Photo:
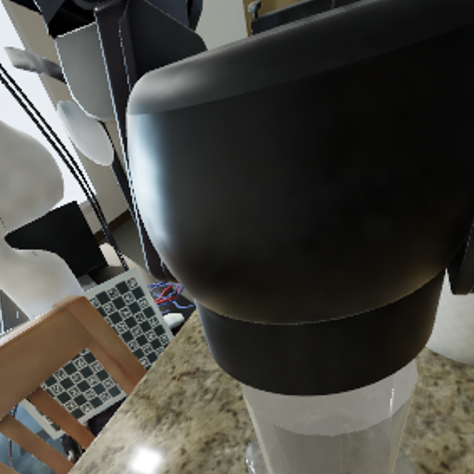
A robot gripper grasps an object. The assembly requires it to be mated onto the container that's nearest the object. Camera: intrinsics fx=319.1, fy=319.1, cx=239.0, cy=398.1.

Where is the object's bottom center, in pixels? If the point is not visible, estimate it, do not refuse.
[311, 316]

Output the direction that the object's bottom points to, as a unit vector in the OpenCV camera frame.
[0.21, 0.65, 0.73]

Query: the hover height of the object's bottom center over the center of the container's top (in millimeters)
13 mm

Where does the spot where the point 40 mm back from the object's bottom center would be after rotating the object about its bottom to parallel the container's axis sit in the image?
[292, 62]

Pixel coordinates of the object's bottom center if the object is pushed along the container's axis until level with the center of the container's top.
[314, 360]

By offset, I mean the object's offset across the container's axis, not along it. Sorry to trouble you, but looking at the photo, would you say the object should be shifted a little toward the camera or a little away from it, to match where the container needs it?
toward

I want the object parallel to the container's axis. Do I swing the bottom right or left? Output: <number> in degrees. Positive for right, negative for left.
+1

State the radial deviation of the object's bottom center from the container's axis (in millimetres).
3 mm
